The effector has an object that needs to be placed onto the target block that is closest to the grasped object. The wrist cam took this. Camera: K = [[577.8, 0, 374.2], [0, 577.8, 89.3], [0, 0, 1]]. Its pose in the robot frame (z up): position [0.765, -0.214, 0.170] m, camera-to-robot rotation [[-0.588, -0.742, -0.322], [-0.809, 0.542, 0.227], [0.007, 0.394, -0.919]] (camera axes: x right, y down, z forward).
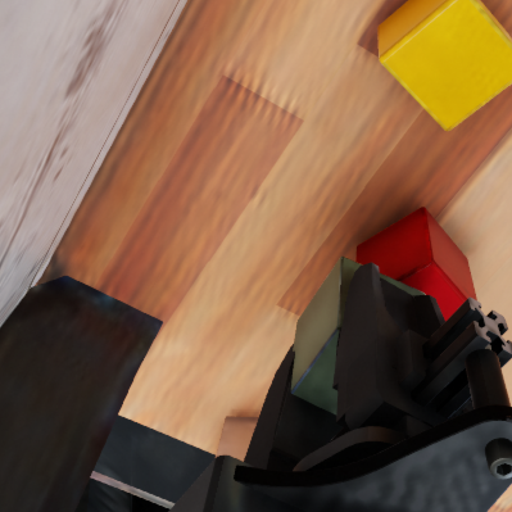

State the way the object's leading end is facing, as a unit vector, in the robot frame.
[-0.01, 0.02, -1.00]
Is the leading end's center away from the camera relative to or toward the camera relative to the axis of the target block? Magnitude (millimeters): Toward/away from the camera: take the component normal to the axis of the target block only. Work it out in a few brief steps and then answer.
Leading end at [360, 306], target block at [418, 312]
Gap along the axis ≈ 3.9 mm
Pushed straight on, it lands at [360, 297]
Its miss has a component of 17.7 px toward the camera
Scale that way ≈ 2.45 px/mm
Offset = 17.7 / 2.45 = 7.2 mm
So: toward, 7.2 mm
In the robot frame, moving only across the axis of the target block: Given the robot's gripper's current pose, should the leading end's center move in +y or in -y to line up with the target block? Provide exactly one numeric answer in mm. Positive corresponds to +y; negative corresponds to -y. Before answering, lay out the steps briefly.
Move right ≈ 17.9 mm, along [-0.55, -0.83, 0.00]
Move away from the camera ≈ 7.2 mm, along [-0.83, 0.55, 0.00]
y: 17.9 × -0.83 + 7.2 × 0.55 = -10.9 mm
So: -10.9
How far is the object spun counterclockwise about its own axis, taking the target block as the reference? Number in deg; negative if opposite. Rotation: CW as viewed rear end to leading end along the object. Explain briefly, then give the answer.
Across its leading end, its midline runs from [318, 288] to [401, 324]
Matched to the target block, that would run from [331, 275] to [388, 335]
So it's rolled about 24° counterclockwise
So: 24
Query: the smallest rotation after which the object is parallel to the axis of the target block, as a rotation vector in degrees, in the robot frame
[-1, -1, 0]
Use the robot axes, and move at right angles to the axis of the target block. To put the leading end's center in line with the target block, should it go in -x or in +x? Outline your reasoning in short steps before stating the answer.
Move right ≈ 17.9 mm, along [-0.55, -0.83, 0.00]
Move away from the camera ≈ 7.2 mm, along [-0.83, 0.55, 0.00]
x: 17.9 × -0.55 + 7.2 × -0.83 = -15.8 mm
So: -x
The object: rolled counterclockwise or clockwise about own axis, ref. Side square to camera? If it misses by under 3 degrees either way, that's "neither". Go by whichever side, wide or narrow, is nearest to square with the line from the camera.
clockwise
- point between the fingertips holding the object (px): [353, 324]
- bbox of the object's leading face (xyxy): [296, 253, 426, 355]
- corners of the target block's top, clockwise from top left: [352, 305], [432, 260], [483, 319], [405, 361]
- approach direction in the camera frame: [-0.01, -0.39, 0.92]
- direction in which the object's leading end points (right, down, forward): [-0.02, -0.38, 0.93]
